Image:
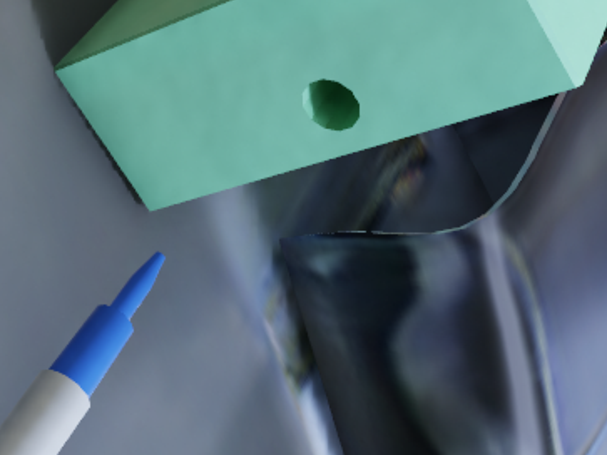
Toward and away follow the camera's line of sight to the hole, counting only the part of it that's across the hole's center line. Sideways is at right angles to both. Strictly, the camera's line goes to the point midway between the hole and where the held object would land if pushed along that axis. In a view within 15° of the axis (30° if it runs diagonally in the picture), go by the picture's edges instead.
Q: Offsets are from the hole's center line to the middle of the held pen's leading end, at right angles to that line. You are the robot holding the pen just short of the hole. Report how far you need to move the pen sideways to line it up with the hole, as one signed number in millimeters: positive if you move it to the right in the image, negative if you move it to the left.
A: +6.2 mm
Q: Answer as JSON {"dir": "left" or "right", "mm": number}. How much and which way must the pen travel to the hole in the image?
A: {"dir": "right", "mm": 6.2}
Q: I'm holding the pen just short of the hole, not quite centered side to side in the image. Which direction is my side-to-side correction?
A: Rightward.
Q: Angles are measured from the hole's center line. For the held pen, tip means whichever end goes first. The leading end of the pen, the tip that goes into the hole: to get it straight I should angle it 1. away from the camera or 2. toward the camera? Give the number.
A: 1
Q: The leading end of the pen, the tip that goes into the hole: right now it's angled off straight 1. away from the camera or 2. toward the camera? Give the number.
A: 2
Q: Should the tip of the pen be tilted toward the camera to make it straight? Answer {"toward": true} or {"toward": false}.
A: {"toward": false}
